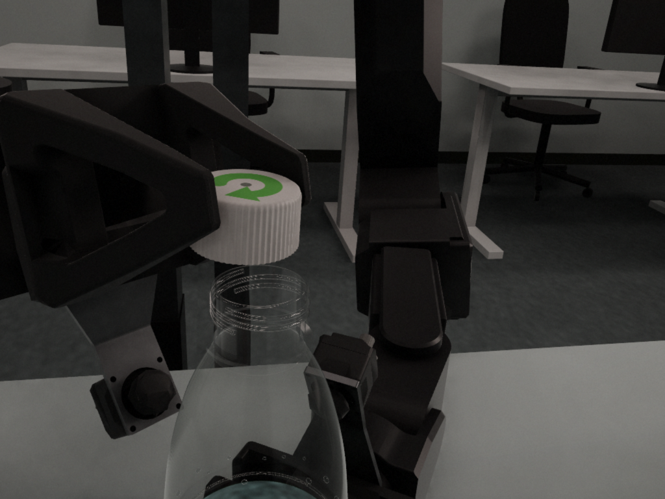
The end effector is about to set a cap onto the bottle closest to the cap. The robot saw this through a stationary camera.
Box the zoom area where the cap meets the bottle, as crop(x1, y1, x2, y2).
crop(170, 140, 410, 380)
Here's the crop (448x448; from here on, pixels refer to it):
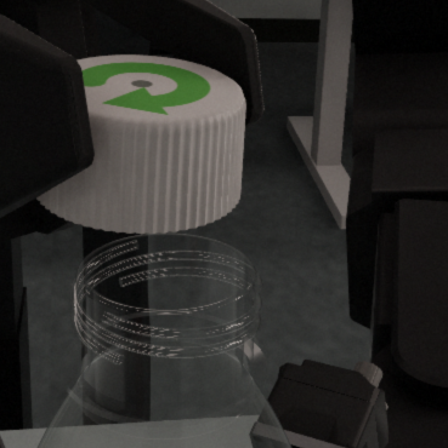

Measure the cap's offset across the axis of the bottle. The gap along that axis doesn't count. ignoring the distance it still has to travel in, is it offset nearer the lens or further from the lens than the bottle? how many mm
further from the lens, 7.7 mm

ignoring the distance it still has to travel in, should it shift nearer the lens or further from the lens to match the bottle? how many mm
nearer the lens, 7.7 mm

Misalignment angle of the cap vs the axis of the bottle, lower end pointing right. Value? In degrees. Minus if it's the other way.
-2

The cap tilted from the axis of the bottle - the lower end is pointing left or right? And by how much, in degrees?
Left, 2°

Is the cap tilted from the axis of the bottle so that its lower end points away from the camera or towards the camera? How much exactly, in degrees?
Away, 1°

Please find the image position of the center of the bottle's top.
(167, 269)

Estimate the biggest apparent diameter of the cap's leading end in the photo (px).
207 px

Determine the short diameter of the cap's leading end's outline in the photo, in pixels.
84 px

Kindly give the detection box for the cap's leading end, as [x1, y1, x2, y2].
[33, 149, 240, 233]

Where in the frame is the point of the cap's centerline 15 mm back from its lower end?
(141, 96)

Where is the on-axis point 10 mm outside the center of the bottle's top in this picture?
(168, 209)

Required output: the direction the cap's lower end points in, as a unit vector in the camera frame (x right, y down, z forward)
[-0.09, 0.90, 0.42]

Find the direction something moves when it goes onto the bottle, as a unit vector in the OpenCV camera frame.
[-0.06, 0.91, 0.40]

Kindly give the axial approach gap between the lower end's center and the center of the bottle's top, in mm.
10.2 mm

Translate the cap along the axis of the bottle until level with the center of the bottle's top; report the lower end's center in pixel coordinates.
(138, 247)

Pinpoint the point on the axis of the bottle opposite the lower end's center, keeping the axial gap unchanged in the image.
(168, 208)

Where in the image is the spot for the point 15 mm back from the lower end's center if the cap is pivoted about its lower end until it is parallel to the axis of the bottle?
(138, 95)

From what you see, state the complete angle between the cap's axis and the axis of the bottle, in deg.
2°
